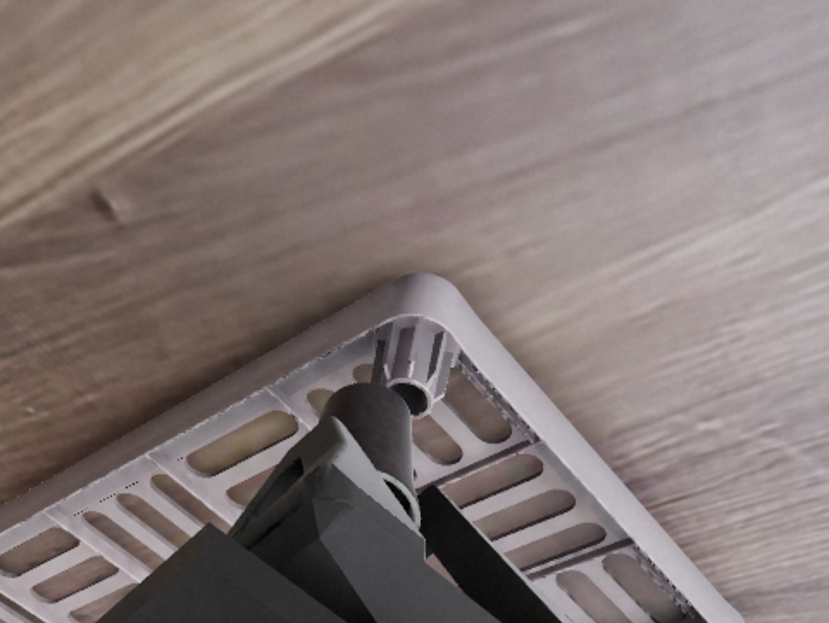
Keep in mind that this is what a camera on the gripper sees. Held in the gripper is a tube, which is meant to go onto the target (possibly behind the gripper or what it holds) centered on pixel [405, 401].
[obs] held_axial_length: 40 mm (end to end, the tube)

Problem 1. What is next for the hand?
Swing the tube's tail end 5° left and 12° away from the camera, pivoting on its leading end. Move the tube 0.8 cm right and 0.4 cm towards the camera. Then push it straight on.
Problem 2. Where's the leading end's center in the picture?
(366, 418)
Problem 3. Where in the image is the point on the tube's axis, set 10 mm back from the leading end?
(364, 440)
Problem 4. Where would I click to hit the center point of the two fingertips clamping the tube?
(366, 471)
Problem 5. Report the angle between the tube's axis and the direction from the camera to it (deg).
33
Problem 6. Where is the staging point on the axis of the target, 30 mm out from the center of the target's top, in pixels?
(385, 490)
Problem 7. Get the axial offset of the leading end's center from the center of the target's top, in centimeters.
0.5
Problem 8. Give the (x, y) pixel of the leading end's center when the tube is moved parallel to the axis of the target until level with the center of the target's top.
(370, 404)
